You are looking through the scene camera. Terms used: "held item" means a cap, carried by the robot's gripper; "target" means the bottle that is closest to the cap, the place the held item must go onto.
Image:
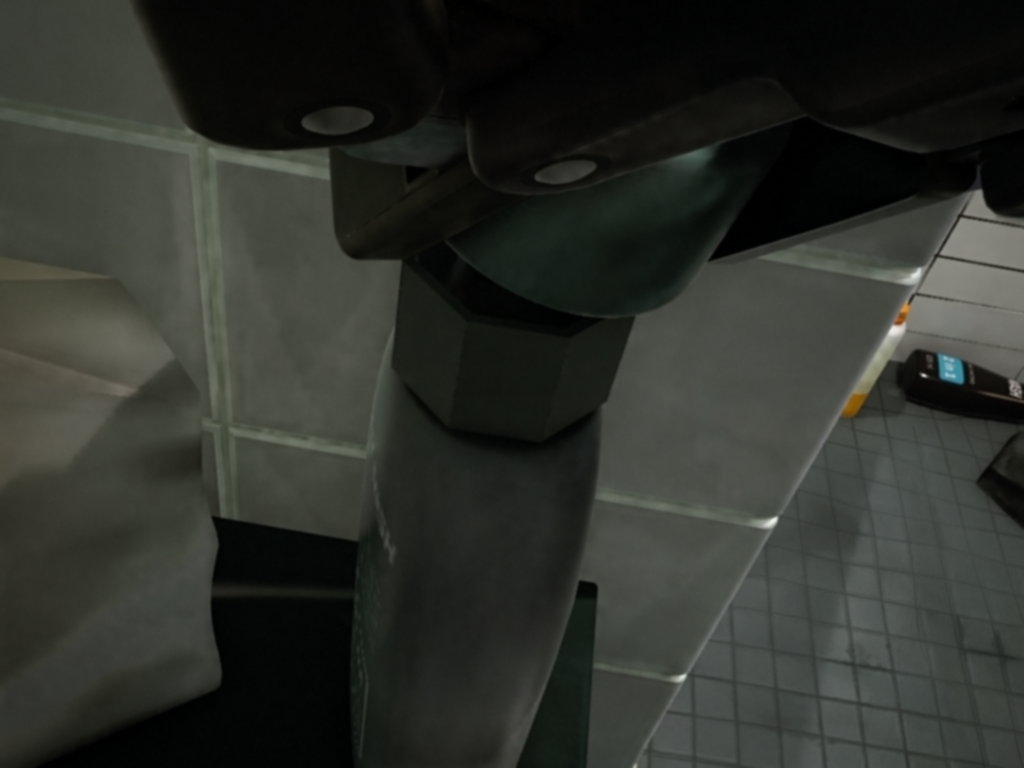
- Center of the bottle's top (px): (524, 246)
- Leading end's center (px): (551, 205)
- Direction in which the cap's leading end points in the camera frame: [-0.35, 0.63, 0.70]
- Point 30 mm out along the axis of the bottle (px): (569, 28)
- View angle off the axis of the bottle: 50 deg
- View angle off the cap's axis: 55 deg
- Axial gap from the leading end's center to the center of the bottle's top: 11 mm
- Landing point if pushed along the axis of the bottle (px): (534, 278)

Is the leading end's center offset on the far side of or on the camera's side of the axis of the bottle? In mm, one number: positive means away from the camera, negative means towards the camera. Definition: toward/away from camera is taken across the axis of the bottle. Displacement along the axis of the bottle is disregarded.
-5

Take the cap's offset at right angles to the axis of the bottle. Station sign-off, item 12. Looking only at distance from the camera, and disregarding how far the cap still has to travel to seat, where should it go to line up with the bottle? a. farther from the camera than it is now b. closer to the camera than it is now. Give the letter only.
a

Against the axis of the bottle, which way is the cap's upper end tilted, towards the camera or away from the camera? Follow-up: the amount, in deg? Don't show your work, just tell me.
2 deg away

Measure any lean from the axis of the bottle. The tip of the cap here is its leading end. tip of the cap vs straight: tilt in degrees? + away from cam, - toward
-2°

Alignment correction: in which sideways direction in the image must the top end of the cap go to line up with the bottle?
Left
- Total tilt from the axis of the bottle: 12 deg
